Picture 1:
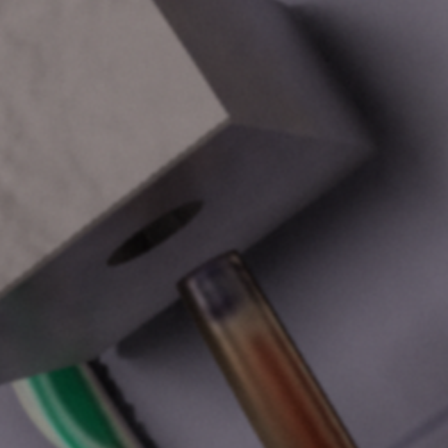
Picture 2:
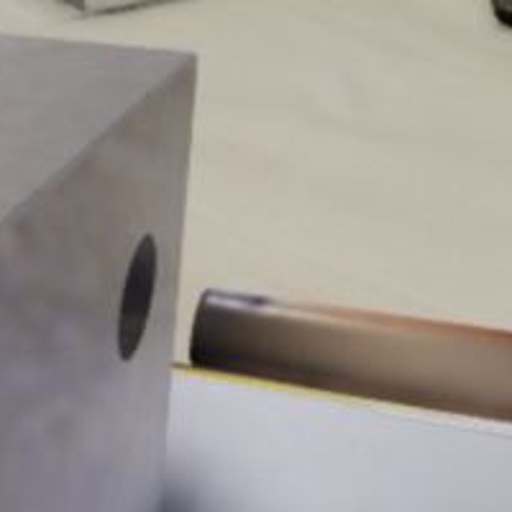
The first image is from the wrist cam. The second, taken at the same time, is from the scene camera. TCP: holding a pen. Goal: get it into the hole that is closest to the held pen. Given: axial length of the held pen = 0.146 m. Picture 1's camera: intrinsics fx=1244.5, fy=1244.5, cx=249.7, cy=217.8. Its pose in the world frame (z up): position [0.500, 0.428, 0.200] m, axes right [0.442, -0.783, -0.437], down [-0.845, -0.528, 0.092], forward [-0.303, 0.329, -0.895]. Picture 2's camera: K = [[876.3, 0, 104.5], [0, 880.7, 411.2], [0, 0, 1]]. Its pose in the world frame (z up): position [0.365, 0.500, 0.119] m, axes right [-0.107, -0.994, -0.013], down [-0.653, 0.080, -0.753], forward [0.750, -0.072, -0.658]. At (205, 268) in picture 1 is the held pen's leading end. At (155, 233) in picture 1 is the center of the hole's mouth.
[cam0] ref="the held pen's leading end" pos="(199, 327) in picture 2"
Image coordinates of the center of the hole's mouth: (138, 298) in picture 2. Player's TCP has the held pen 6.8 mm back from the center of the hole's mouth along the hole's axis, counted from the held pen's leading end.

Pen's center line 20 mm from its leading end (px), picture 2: (383, 356)
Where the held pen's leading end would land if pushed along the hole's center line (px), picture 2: (141, 317)
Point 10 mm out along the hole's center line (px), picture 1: (197, 299)
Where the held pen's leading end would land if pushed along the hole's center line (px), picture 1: (177, 224)
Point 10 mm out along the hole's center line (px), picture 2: (227, 313)
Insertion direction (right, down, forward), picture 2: [-0.95, -0.19, 0.24]
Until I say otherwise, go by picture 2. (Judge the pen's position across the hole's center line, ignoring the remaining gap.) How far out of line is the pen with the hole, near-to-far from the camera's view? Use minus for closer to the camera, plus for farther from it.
+3 mm
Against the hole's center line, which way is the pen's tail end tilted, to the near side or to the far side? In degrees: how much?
2 degrees to the near side
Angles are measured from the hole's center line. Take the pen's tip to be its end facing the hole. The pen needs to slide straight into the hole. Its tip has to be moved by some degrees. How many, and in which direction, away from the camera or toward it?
2 degrees, toward the camera.
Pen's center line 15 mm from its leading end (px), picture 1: (265, 369)
